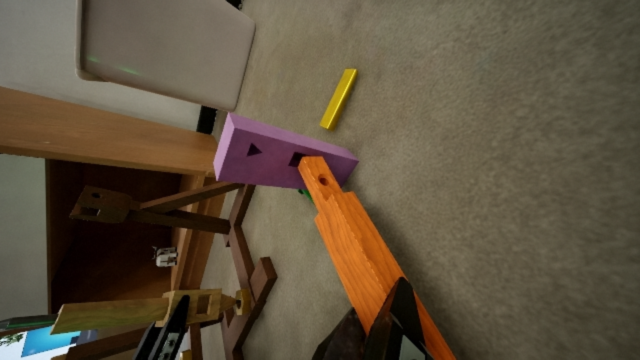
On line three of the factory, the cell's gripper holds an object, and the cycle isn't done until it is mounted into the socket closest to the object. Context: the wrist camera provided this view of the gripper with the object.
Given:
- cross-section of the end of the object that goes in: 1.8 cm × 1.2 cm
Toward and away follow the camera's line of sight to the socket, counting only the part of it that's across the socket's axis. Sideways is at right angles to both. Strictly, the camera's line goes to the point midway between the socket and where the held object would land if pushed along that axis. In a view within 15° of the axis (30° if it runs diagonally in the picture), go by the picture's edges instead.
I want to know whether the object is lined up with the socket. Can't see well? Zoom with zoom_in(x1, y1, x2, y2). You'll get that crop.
zoom_in(270, 110, 380, 220)
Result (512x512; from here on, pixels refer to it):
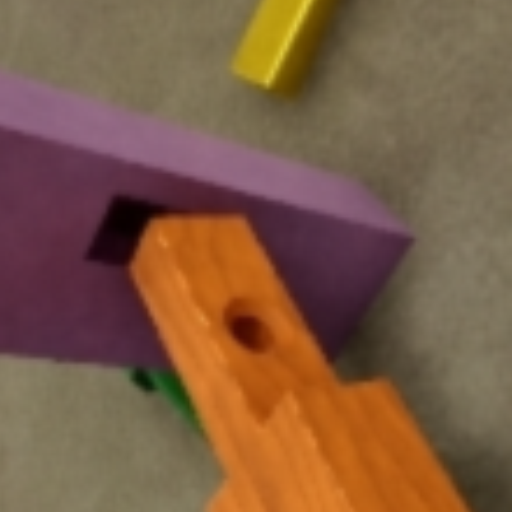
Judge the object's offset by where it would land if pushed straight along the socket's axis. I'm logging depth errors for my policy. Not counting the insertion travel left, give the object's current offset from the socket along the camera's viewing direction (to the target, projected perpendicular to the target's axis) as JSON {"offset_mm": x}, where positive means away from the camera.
{"offset_mm": 3.0}
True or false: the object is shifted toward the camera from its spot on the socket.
False
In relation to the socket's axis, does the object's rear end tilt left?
Yes
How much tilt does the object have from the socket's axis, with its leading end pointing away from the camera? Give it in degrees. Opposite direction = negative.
-9
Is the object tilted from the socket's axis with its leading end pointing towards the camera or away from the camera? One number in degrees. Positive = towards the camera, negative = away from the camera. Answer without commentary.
9
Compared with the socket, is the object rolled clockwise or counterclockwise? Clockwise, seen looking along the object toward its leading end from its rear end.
Counterclockwise
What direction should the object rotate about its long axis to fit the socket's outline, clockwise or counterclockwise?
Clockwise
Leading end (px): (186, 241)
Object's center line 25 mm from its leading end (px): (245, 355)
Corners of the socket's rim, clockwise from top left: (115, 194), (207, 216), (174, 276), (83, 259)
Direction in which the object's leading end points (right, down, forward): [-0.40, -0.76, 0.52]
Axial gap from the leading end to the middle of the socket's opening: 3.3 mm
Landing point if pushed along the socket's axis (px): (178, 230)
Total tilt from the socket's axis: 12°
